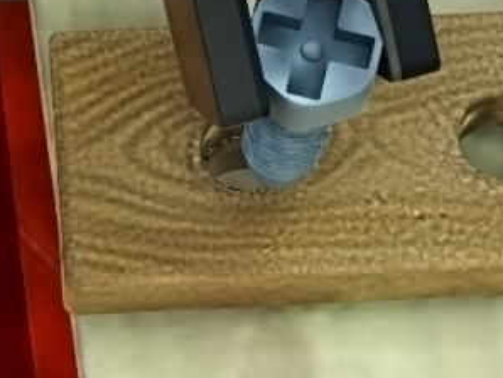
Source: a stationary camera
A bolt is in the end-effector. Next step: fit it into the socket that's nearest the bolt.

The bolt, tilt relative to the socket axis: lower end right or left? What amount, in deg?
3° left
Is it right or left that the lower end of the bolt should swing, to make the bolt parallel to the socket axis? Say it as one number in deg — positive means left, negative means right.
-3
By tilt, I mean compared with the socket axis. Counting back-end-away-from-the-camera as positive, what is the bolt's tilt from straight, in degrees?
-10 degrees
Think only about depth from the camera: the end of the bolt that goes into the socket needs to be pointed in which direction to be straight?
Toward the camera
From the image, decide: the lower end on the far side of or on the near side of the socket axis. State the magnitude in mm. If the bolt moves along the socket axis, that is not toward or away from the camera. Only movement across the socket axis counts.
4.2 mm to the near side
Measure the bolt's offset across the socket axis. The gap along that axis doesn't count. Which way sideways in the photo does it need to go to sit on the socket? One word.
left
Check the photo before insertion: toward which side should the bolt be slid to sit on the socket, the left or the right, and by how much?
The left, 4.4 mm
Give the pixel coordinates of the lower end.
[277, 161]
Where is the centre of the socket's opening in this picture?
[246, 146]
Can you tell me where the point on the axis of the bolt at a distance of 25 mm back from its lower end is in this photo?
[294, 105]
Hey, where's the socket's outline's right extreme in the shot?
[294, 151]
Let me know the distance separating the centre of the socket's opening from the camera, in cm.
63.1 cm
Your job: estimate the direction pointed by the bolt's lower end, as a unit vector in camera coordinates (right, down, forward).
[-0.06, 0.24, 0.97]
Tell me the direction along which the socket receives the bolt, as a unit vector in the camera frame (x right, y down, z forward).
[-0.02, 0.41, 0.91]
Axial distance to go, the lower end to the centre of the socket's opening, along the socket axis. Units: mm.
4.6 mm
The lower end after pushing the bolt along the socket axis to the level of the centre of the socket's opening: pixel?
[275, 176]
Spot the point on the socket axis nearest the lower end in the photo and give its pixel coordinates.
[248, 131]
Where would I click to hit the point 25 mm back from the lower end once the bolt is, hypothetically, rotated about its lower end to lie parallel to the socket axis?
[287, 75]
